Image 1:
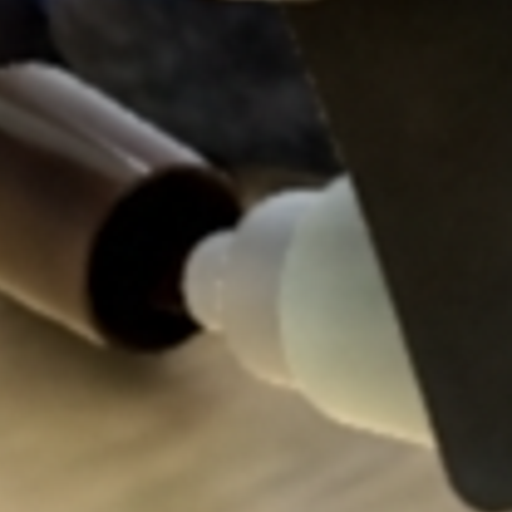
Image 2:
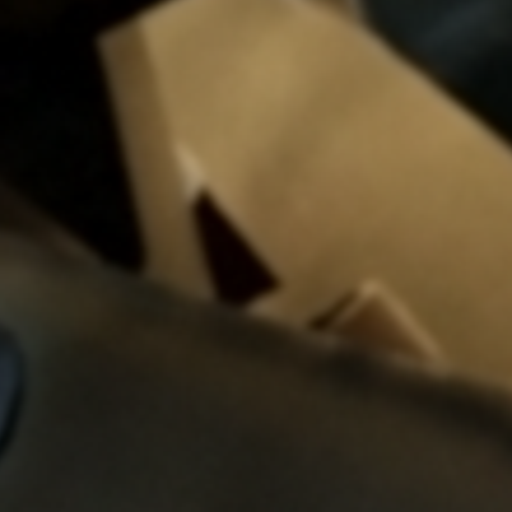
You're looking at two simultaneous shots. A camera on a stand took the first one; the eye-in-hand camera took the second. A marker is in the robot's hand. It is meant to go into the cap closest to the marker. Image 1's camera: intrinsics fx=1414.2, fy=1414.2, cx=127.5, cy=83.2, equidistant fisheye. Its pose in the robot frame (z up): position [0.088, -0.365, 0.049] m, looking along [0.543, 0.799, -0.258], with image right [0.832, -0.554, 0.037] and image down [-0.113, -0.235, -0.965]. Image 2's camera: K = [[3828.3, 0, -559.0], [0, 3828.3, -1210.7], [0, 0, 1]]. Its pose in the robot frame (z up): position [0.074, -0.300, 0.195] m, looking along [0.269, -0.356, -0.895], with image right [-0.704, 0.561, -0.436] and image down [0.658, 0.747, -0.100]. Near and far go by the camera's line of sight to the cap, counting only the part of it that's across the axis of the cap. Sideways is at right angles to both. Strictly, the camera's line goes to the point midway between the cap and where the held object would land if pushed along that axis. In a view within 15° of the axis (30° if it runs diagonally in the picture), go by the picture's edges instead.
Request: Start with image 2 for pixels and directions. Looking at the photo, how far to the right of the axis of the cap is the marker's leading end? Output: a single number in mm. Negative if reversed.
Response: 2.1
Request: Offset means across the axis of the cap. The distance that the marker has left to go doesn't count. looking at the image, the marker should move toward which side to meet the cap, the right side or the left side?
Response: the left side
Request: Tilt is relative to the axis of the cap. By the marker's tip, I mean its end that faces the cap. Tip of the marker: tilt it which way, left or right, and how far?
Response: 9° to the left
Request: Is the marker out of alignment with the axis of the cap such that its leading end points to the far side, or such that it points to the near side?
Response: Far side
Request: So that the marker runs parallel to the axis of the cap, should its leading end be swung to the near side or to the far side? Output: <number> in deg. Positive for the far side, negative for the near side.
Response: -13
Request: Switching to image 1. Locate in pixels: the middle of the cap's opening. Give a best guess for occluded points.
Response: (168, 261)
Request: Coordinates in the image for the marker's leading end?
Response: (159, 282)
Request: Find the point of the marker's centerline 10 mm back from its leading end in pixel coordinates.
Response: (252, 292)
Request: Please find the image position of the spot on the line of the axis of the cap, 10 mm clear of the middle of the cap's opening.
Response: (253, 310)
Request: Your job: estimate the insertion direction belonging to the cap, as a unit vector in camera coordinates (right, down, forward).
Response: [-0.55, -0.24, 0.80]
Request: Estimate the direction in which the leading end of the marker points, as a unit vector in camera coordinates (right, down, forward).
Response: [-0.60, 0.04, 0.80]
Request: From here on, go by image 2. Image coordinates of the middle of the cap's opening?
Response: (247, 378)
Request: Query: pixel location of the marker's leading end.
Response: (259, 317)
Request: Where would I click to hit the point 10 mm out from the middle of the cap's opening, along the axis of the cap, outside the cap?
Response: (115, 192)
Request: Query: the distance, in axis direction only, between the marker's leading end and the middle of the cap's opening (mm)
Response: 1.8
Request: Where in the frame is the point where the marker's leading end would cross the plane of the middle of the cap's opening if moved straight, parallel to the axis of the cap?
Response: (283, 351)
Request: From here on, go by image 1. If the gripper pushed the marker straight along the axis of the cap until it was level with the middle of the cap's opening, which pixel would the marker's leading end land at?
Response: (145, 273)
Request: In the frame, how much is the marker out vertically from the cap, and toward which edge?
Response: 1.6 mm, toward the bottom edge
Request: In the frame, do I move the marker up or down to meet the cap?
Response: up
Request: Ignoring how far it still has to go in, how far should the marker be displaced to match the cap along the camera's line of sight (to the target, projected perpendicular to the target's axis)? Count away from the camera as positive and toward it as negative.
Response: +1.4 mm
